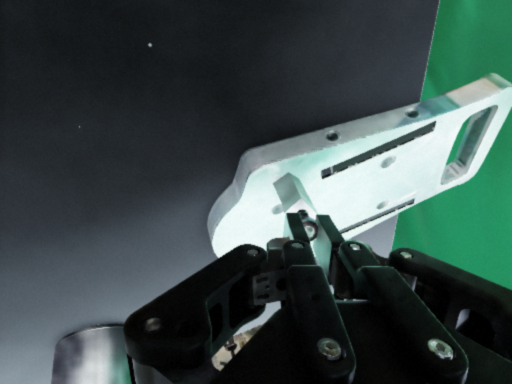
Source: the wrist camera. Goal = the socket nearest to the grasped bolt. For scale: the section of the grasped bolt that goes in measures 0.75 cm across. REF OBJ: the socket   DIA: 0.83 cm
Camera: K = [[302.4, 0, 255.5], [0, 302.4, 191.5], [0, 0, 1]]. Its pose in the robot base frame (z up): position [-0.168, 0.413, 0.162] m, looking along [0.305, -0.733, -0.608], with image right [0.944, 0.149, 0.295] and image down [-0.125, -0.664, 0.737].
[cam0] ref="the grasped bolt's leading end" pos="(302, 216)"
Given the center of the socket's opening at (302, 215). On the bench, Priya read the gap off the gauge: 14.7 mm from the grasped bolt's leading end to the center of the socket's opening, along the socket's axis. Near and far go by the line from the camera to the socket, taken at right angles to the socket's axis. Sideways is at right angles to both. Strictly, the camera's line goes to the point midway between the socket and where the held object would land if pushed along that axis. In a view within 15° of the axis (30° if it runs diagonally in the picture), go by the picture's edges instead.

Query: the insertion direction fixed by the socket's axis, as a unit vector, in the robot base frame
[0.34, -0.53, -0.78]

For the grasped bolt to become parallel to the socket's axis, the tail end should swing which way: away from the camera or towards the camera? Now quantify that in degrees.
Away, 1°

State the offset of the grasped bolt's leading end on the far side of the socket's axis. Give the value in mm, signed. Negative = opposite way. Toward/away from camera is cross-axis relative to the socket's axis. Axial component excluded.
-4.7

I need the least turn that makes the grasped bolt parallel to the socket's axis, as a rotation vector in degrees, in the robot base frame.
[1, 0, 0]

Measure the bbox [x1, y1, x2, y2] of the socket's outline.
[296, 209, 308, 221]

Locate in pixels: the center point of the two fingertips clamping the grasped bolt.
(304, 229)

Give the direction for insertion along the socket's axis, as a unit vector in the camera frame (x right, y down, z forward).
[0.01, -0.27, 0.96]

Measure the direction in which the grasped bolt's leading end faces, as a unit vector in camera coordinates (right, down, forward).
[0.02, -0.25, 0.97]

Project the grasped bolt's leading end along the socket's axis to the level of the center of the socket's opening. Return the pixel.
(299, 209)

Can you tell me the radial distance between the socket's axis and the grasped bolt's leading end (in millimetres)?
4.7 mm
